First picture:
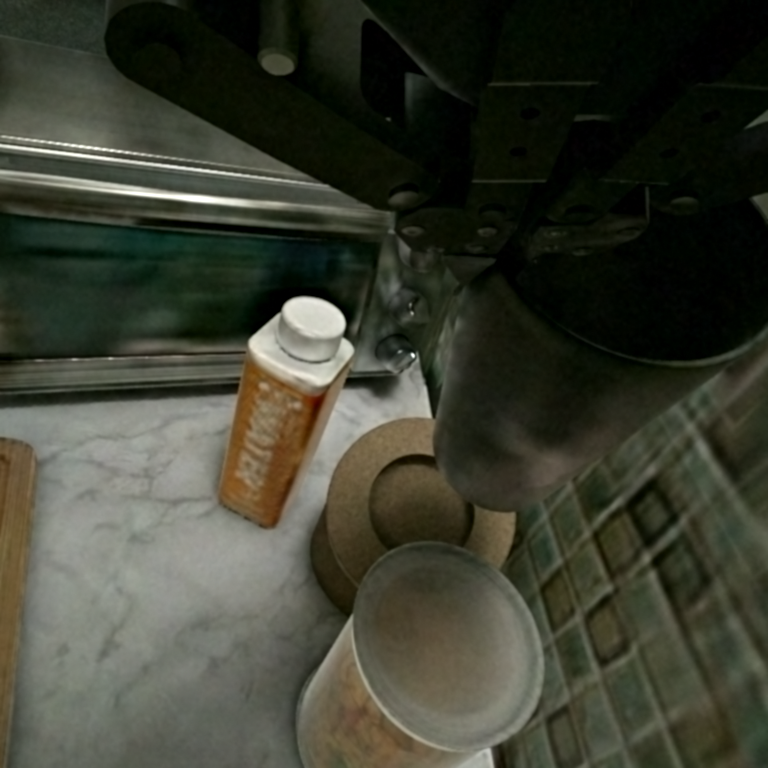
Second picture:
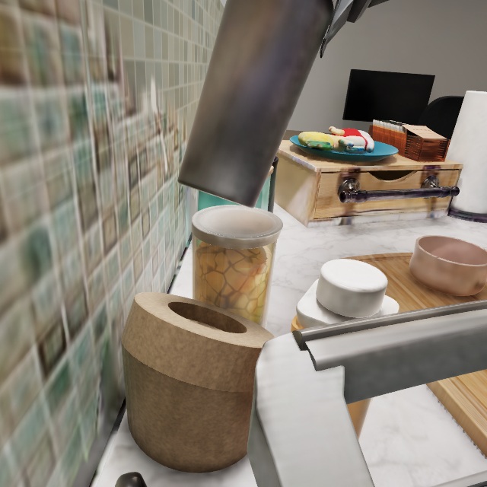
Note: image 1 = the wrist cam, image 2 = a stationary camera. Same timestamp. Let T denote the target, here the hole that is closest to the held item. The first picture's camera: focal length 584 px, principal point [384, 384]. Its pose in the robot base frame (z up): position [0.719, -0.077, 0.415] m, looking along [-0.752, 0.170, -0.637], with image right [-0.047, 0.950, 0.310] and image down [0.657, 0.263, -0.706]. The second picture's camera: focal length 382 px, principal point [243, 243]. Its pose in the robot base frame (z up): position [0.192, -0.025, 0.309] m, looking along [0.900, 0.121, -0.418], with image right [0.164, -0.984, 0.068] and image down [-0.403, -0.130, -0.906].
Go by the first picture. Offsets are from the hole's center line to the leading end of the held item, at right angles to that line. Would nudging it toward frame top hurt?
Yes
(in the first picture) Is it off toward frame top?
Yes
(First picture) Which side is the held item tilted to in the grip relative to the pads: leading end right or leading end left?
Left
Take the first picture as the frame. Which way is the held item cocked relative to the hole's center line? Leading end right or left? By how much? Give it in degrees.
0 deg
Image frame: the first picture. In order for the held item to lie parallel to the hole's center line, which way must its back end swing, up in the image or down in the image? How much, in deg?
Down, 5 deg
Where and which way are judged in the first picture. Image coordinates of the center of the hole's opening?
[421, 507]
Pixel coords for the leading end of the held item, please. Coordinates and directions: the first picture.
[495, 448]
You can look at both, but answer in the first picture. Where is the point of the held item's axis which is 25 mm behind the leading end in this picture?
[507, 430]
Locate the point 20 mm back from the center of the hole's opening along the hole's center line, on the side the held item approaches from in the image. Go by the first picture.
[425, 501]
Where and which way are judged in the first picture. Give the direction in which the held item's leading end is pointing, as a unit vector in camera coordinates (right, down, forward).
[-0.07, 0.46, 0.88]
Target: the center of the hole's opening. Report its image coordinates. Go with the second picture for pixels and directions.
[207, 316]
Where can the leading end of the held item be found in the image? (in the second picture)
[215, 196]
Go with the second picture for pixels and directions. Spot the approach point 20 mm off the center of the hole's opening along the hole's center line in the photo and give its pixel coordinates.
[214, 295]
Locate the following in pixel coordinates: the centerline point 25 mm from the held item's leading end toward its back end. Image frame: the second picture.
[224, 168]
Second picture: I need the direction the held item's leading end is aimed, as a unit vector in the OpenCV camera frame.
[-0.32, 0.94, 0.08]
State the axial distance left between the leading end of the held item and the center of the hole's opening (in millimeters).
103.7 mm
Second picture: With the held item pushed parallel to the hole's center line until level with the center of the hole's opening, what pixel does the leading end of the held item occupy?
[177, 310]
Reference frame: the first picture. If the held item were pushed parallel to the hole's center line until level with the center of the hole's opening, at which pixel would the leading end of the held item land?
[459, 489]
